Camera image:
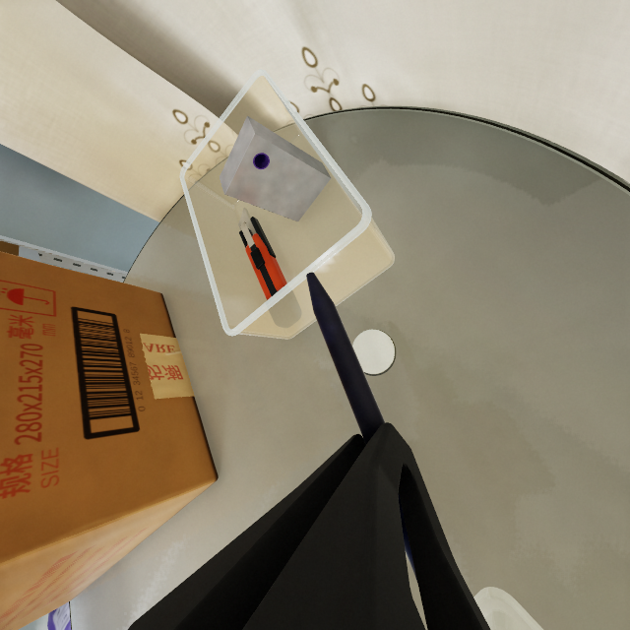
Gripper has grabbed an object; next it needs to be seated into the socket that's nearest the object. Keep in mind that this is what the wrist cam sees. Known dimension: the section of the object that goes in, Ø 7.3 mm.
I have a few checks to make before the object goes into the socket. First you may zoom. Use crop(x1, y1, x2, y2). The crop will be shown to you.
crop(130, 90, 420, 380)
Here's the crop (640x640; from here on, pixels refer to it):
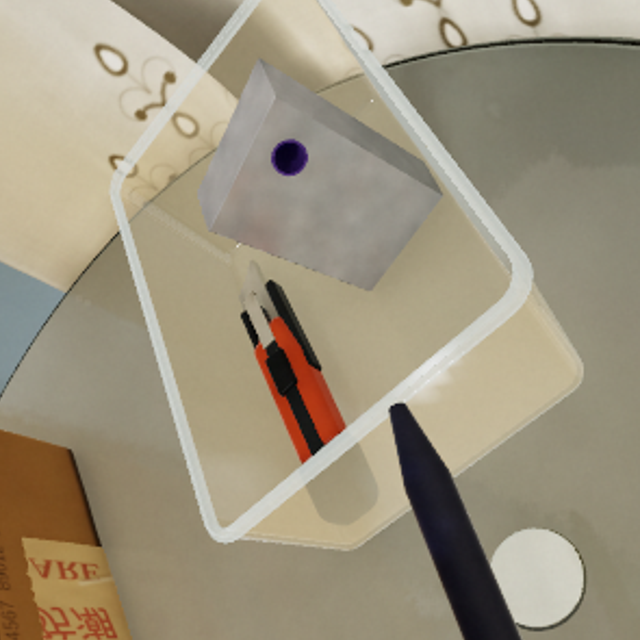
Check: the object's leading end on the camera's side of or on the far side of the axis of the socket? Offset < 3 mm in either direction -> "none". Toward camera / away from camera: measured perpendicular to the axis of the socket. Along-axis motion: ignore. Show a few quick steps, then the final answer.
Leading end at (395, 403), socket at (289, 158)
Gap along the axis ≈ 90.3 mm
Pushed straight in, it lands at (287, 150)
Its miss has a component of 8.0 px towards the camera
Scale that way ≈ 3.52 px/mm
Offset = 8.0 / 3.52 = 2.3 mm
=> none
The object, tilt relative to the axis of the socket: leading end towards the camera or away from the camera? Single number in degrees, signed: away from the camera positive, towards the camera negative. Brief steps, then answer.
Leading end at (395, 403)
50 mm back along its center line: (487, 627)
If it were straight, that would be at (489, 623)
The difference has a component of 4.1 px away from the camera
At about 0.98 px/mm, that's 4.1 / 0.98 = 4.2 mm
Its tail end leans asin(4.2 / 50) = 5° that way, so its leading end points towards the camera
=> -5
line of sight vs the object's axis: 62°
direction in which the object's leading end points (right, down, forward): [-0.35, -0.88, 0.34]
